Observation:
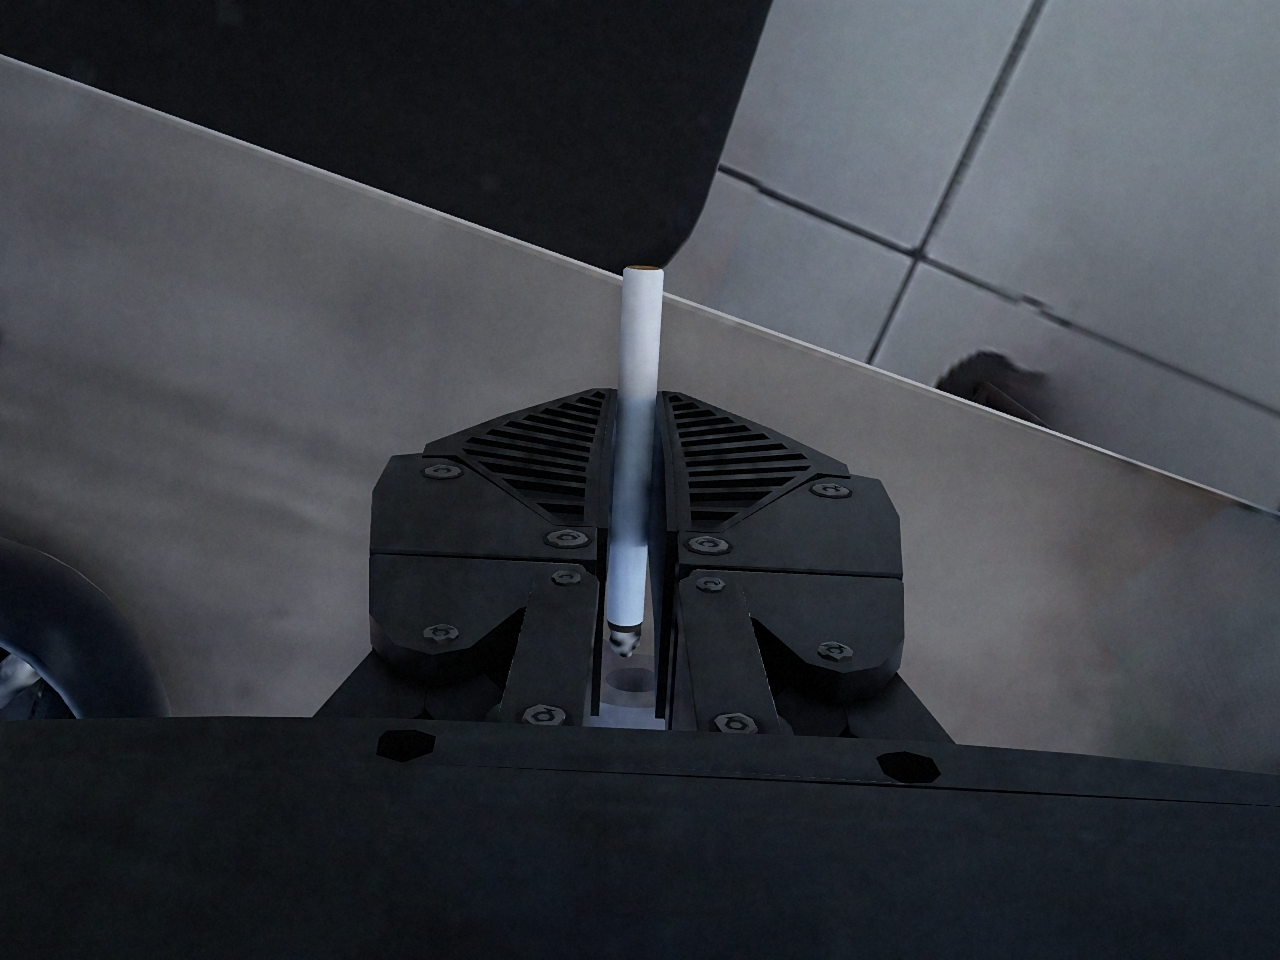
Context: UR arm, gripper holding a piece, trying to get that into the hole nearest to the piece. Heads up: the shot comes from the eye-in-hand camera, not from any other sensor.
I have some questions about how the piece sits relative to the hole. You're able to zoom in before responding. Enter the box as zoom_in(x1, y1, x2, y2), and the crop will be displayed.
zoom_in(560, 490, 830, 760)
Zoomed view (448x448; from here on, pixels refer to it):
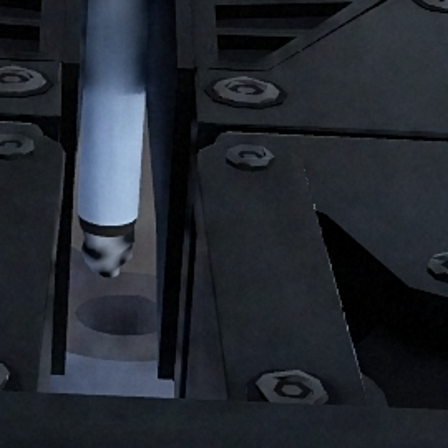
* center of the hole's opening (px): (123, 313)
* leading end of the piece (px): (104, 273)
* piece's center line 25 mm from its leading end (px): (115, 60)
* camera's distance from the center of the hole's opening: 19.8 cm
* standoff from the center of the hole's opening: 2.7 mm
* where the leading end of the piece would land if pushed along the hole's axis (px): (103, 296)

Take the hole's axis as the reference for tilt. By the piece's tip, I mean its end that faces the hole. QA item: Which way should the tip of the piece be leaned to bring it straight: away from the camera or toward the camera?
The tip should be leaned 4° toward the camera.

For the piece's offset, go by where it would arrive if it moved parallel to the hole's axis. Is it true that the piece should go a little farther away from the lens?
No

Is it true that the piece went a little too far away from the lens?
Yes
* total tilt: 4°
